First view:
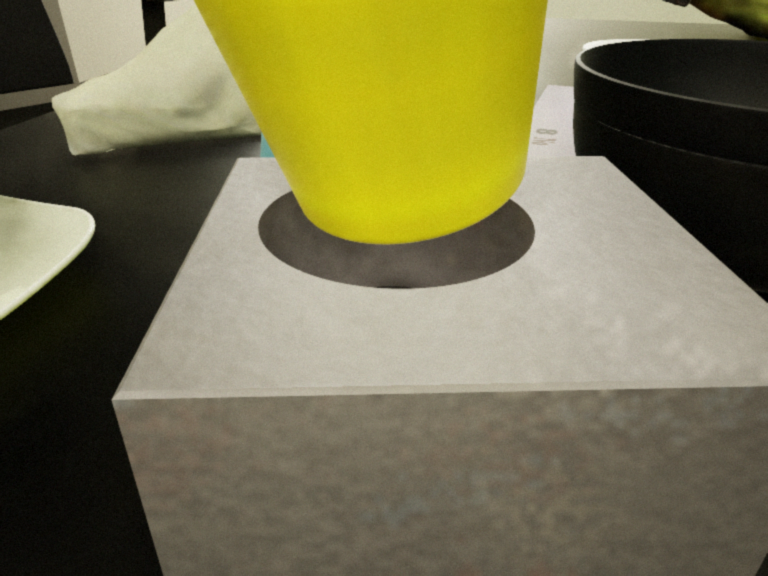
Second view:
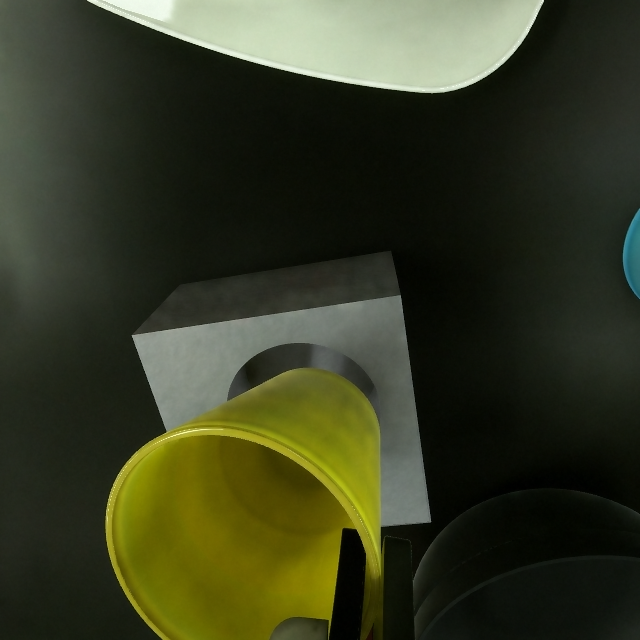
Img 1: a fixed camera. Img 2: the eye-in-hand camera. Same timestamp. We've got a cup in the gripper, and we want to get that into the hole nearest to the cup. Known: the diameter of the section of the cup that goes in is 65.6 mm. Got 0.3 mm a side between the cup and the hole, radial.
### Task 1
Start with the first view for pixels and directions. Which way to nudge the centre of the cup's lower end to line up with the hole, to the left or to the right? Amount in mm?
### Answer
Left, 3.3 mm
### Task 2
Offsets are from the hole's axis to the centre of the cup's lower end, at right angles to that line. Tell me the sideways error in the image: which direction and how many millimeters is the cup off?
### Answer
Right, 3.3 mm
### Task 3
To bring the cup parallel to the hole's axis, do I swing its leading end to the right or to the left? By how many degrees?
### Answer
Left, 11 degrees
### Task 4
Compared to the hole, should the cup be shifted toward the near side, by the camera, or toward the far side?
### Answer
Toward the near side, 5.4 mm.
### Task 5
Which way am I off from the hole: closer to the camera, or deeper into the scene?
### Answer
Deeper into the scene.
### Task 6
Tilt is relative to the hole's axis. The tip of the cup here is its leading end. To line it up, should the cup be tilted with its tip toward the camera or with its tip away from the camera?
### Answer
Tilt it 10° with its tip toward the camera.
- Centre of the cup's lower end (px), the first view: (410, 179)
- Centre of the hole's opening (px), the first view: (396, 218)
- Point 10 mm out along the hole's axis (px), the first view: (397, 179)
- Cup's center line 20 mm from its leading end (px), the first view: (397, 101)
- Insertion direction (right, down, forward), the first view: [-0.01, 0.86, 0.51]
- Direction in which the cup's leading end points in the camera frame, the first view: [0.18, 0.75, 0.64]
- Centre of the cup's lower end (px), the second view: (315, 429)
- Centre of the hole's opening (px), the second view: (303, 412)
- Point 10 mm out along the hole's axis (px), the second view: (300, 425)
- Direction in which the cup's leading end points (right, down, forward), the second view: [0.25, -0.23, 0.94]
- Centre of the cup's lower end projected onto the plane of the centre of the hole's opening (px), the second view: (316, 417)
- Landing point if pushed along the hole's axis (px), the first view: (409, 210)
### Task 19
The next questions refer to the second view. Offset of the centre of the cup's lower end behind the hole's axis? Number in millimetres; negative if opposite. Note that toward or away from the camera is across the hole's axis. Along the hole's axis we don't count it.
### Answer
1.9
